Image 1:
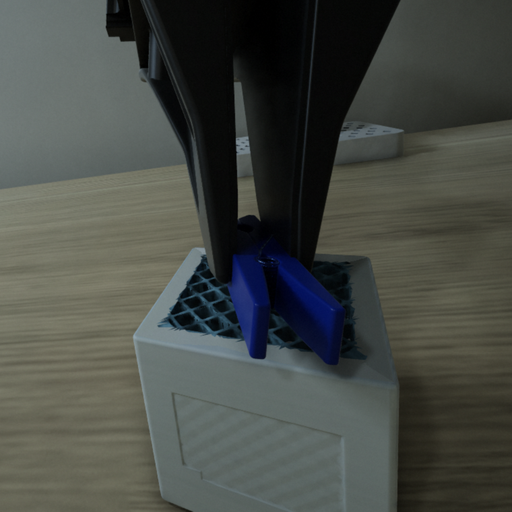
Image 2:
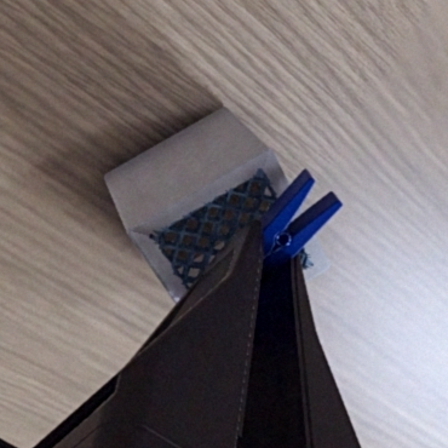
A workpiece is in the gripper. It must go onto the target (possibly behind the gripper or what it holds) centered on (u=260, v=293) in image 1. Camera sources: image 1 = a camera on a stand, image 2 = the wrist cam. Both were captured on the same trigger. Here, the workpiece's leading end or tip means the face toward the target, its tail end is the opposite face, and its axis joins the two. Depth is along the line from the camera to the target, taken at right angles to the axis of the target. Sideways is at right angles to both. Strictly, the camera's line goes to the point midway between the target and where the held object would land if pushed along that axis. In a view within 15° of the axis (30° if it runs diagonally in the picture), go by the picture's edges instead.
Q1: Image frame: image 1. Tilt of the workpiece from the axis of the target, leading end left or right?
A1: Left

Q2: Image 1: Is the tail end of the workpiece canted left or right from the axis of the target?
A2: Right

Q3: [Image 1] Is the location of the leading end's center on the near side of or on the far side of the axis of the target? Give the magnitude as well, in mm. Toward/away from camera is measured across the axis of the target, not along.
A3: Near side, 4.7 mm

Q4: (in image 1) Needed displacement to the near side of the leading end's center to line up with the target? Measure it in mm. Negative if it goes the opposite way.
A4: -4.7

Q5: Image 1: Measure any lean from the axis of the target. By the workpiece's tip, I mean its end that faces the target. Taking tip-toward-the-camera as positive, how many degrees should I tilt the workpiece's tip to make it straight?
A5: -6.1 degrees

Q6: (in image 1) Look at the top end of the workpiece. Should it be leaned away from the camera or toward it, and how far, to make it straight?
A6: Toward the camera, 6.1 degrees

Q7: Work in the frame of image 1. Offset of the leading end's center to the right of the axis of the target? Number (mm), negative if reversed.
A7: -1.4

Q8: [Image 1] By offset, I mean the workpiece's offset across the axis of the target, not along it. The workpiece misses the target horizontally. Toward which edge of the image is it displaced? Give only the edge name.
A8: left
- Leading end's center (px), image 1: (252, 286)
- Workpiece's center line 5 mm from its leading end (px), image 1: (254, 261)
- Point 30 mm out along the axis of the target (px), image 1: (248, 143)
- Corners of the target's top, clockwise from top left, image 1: (192, 246), (371, 255), (403, 391), (128, 338)
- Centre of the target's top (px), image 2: (236, 250)
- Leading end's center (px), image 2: (259, 248)
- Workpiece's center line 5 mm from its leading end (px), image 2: (262, 256)
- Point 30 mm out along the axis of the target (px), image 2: (276, 308)
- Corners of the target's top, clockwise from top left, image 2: (124, 231), (271, 144), (332, 267), (204, 347)
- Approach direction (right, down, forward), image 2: [-0.40, -0.41, 0.82]
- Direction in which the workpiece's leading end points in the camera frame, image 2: [-0.24, -0.37, 0.90]
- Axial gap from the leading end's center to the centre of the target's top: 4.1 mm
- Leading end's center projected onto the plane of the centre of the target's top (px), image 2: (253, 241)
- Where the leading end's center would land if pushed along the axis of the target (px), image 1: (254, 306)

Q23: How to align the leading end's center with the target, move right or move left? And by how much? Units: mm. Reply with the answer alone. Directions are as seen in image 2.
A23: Left, 4.8 mm

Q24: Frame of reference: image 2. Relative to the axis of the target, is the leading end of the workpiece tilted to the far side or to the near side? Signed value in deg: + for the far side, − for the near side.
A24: 8.0

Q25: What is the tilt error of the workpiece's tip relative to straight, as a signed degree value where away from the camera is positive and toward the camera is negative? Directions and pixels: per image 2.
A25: +8.0°
